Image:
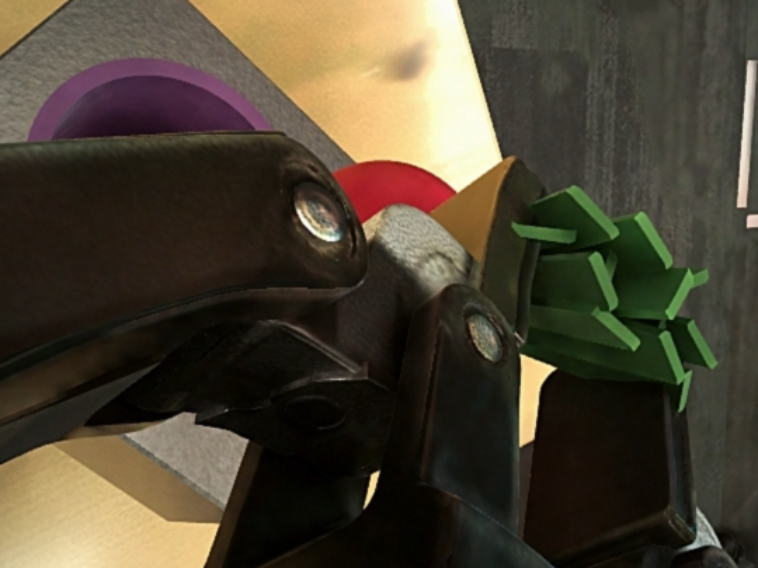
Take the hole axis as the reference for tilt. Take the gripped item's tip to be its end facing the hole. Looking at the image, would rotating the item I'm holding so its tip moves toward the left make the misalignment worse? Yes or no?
No
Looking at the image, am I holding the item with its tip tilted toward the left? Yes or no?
No
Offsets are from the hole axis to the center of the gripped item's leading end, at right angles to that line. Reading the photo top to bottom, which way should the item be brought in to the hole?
Toward the top
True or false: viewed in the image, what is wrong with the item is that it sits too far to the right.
True
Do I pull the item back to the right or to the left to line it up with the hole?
left
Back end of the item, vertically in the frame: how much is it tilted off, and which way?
15.0°, down
